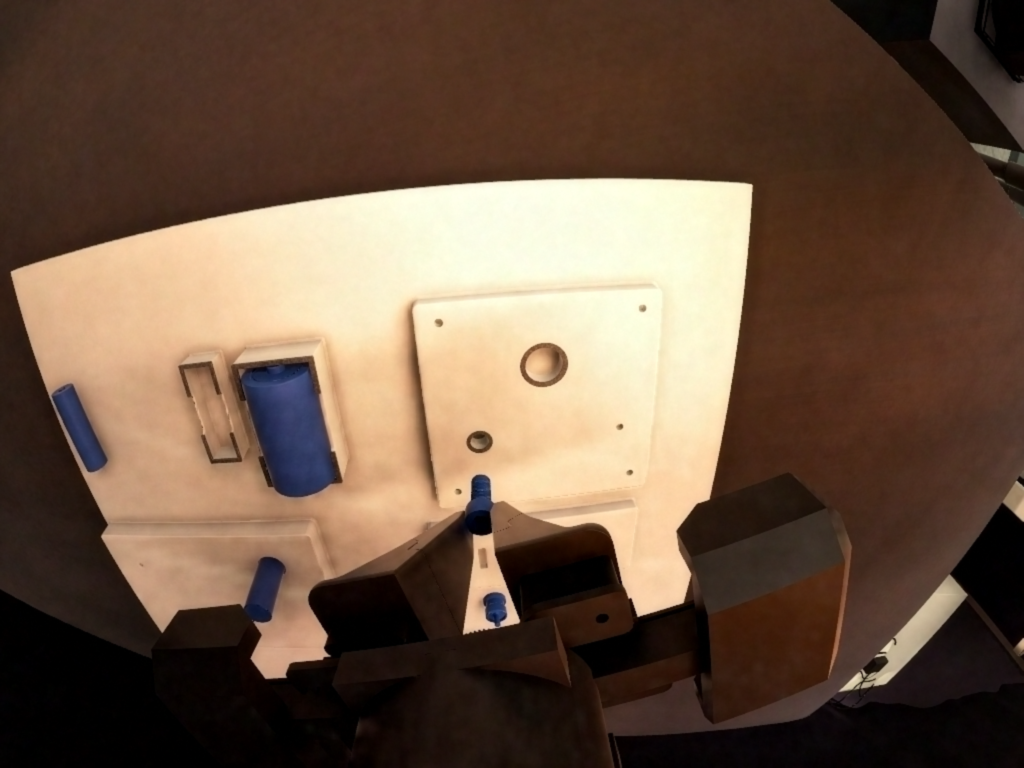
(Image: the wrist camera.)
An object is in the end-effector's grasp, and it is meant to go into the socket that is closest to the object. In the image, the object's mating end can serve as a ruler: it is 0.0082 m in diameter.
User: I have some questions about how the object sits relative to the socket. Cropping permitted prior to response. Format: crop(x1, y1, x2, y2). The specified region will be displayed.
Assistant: crop(400, 410, 540, 550)
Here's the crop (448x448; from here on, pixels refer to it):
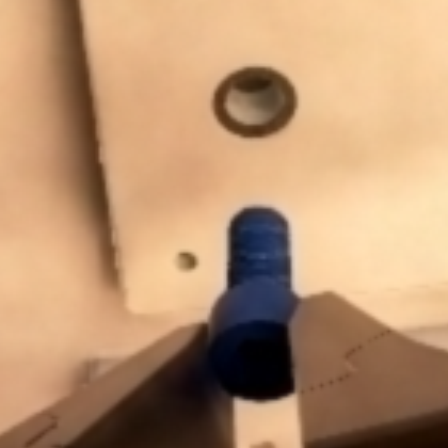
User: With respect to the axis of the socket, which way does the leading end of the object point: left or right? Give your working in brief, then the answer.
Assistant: Leading end at [258, 228]
20 mm back along its center line: [258, 321]
If it were straight, that would be at [269, 326]
The difference has a component of 10.2 px left
At about 8.22 px/mm, that's 10.2 / 8.22 = 1.2 mm
Its back end leans asin(1.2 / 20) = 3° that way, so its leading end points right
So: Right
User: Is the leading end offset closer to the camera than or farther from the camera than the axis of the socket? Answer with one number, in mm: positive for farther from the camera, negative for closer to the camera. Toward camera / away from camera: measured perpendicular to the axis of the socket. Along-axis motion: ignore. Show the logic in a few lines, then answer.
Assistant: Leading end at [258, 228], socket at [254, 103]
Gap along the axis ≈ 34.4 mm
Pushed straight in, it lands at [243, 90]
Its miss has a component of 13.9 px closer to the camera
Scale that way ≈ 5.64 px/mm
Offset = 13.9 / 5.64 = 2.5 mm
So: -2.5
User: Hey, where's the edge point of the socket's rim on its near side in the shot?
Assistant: [252, 77]
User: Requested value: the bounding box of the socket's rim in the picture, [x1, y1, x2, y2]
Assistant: [225, 77, 284, 127]
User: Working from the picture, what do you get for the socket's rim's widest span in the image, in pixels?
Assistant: 59
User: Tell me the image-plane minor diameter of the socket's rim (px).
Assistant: 49
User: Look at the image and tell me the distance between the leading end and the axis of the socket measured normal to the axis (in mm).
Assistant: 2.9
